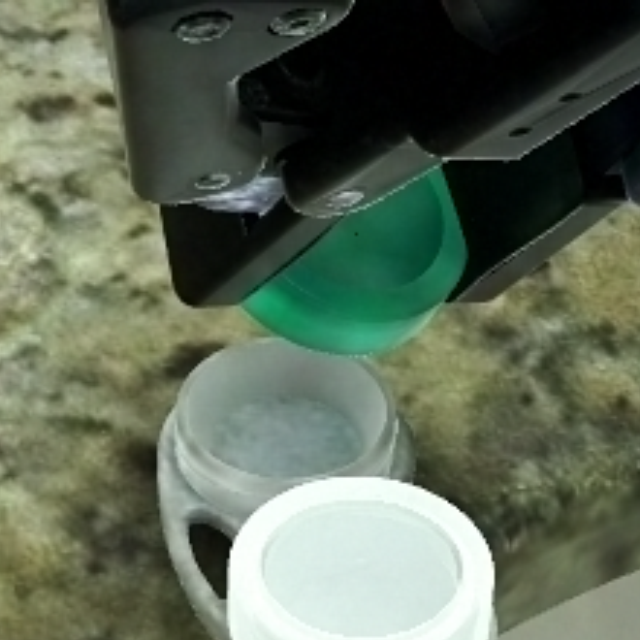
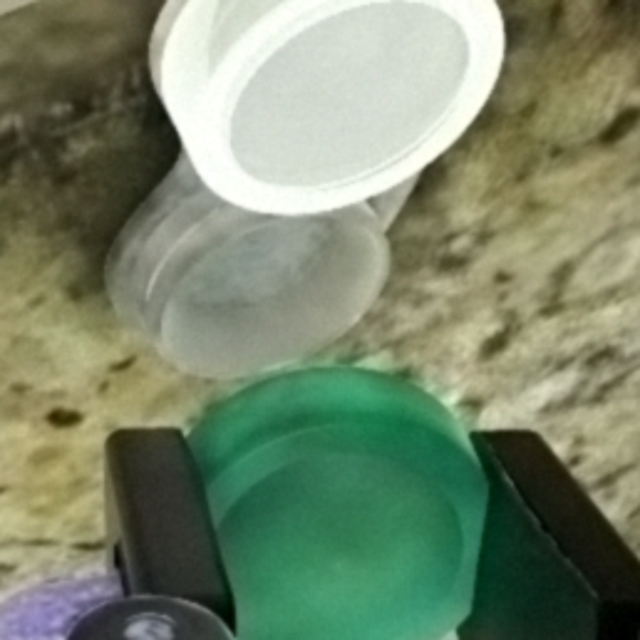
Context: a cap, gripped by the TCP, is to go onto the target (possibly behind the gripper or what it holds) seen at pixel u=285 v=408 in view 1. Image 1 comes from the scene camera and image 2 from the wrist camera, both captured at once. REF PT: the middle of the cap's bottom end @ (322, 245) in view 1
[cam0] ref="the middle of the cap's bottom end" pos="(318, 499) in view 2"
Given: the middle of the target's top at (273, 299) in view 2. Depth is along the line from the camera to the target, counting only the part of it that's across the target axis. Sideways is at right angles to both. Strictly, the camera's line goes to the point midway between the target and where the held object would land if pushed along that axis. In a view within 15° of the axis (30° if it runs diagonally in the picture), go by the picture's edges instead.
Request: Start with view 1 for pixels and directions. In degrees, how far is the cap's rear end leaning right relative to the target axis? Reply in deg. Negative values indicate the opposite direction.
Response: 21
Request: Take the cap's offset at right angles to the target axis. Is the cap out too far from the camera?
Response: Yes
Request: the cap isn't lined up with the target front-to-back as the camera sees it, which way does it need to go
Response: forward, toward the camera
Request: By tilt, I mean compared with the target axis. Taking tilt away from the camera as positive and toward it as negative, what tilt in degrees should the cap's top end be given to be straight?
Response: +15°
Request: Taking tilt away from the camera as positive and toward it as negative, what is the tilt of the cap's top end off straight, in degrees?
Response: -15°
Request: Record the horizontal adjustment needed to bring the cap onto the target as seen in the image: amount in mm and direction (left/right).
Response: 3.8 mm left
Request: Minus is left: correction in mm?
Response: -3.8 mm
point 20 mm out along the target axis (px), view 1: (288, 283)
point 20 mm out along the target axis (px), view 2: (347, 451)
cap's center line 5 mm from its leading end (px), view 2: (328, 531)
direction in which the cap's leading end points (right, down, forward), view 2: [-0.04, -0.47, 0.88]
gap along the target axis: 24.0 mm
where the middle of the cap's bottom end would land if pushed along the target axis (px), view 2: (232, 312)
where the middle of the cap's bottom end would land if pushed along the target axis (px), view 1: (317, 395)
